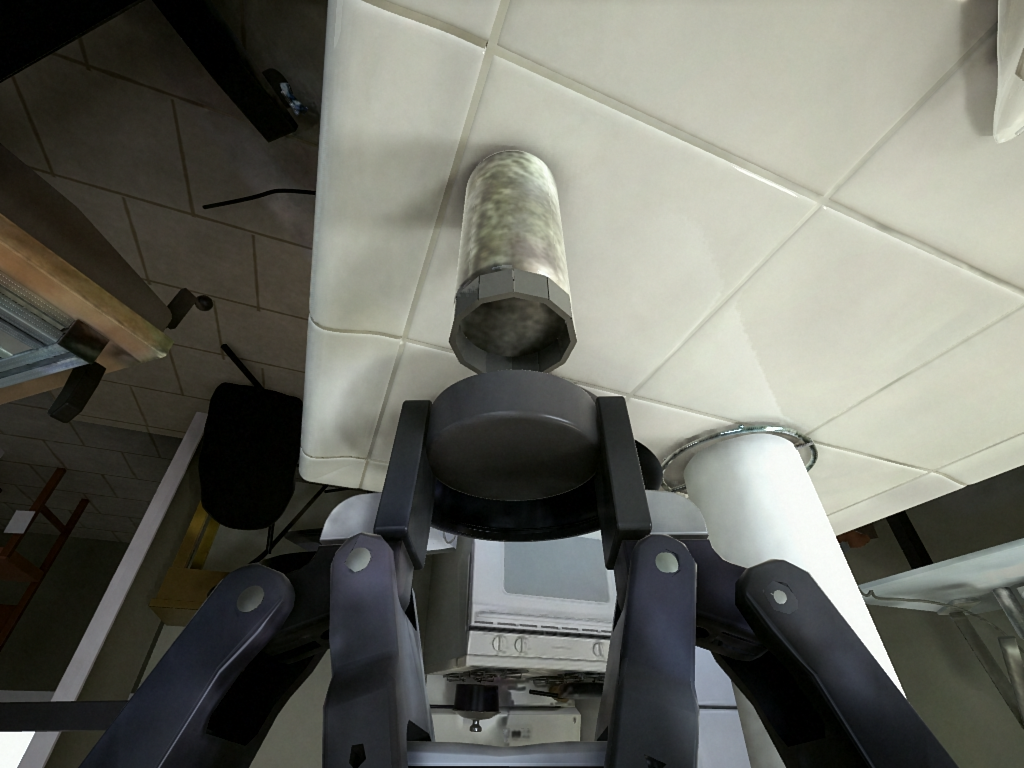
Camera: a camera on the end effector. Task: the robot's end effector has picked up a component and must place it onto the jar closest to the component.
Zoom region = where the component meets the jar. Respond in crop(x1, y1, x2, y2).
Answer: crop(400, 230, 670, 500)
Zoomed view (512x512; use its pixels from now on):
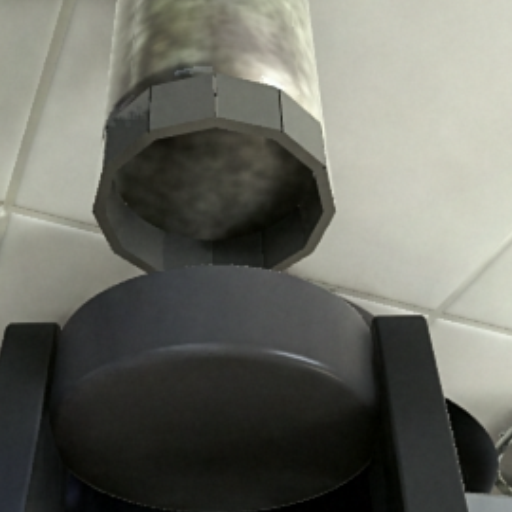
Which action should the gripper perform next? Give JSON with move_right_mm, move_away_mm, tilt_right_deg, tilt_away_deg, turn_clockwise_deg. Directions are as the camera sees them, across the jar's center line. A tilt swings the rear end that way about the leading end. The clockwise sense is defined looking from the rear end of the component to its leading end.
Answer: {"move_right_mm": -0.1, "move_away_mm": -0.1, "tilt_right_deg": 0, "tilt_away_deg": 0, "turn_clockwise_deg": 0}
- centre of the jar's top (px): [214, 212]
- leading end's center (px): [215, 364]
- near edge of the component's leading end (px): [214, 262]
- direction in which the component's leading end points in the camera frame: [0.00, -0.79, 0.61]
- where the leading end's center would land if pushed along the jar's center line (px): [214, 213]
